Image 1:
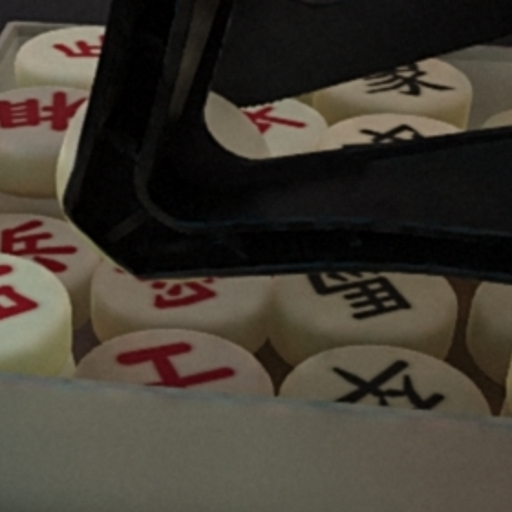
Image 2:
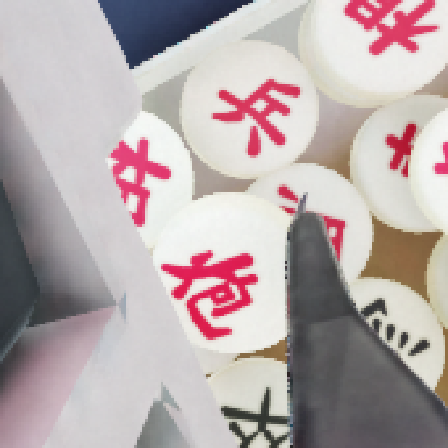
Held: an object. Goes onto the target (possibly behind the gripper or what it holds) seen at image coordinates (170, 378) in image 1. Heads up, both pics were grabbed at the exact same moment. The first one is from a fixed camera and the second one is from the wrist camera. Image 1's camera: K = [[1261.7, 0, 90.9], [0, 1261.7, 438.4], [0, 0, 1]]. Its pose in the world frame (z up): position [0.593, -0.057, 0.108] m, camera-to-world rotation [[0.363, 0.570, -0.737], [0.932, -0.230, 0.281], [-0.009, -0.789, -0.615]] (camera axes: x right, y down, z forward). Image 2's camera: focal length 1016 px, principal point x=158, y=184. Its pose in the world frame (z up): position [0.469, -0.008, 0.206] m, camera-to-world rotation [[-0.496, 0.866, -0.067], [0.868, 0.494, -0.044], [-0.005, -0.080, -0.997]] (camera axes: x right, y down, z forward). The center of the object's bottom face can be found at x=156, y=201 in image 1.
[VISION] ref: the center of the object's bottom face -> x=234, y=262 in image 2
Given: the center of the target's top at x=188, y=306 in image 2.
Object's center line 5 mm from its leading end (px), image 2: x=231, y=274
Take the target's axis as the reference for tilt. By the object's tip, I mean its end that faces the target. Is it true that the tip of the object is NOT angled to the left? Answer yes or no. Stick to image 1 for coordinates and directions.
no
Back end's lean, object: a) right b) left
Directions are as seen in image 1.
a
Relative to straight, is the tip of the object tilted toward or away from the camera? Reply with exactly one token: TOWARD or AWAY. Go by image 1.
AWAY
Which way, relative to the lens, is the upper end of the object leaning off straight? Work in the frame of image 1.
Toward the lens
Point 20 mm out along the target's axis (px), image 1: x=175, y=240
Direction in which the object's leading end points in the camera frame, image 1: [-0.22, 0.46, 0.86]
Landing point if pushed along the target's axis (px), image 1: x=153, y=332
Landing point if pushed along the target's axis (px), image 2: x=227, y=262
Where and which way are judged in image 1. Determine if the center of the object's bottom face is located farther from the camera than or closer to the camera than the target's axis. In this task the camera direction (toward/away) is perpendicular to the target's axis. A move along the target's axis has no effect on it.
Farther
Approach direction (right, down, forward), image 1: [0.01, 0.79, 0.61]
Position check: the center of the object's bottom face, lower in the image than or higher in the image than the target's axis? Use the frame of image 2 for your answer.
Higher
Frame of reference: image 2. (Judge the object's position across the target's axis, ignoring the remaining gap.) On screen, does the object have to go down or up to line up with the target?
Down
